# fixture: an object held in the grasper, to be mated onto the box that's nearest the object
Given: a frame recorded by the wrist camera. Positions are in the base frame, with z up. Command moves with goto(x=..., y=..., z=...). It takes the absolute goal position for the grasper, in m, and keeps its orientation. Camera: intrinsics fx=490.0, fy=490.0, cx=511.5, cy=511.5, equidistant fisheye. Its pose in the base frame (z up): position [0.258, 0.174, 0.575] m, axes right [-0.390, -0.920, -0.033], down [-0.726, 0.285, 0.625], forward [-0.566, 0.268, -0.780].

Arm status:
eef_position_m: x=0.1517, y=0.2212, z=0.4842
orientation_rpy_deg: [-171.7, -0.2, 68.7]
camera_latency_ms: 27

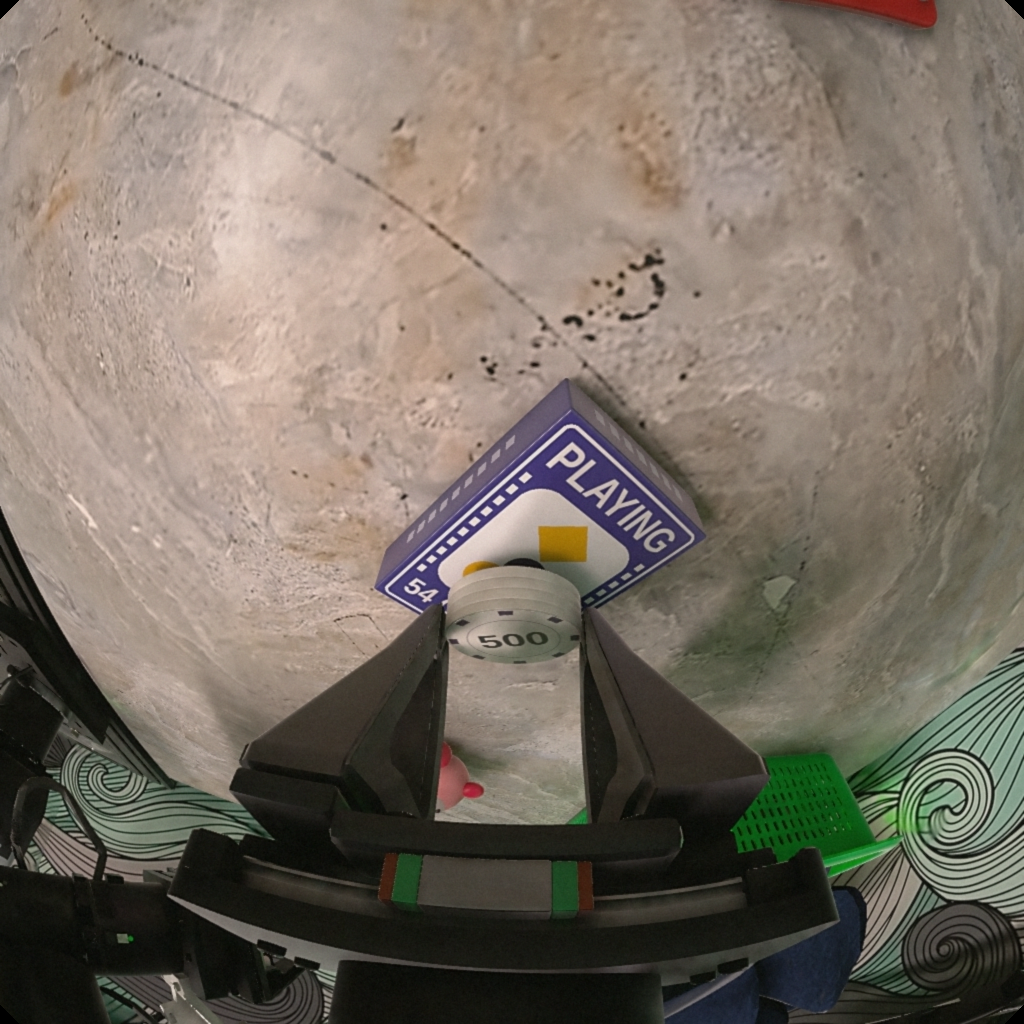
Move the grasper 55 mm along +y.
goto(x=0.1517, y=0.2762, z=0.4842)
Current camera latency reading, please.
27 ms
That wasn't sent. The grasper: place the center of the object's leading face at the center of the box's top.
goto(x=0.1564, y=0.2135, z=0.4769)
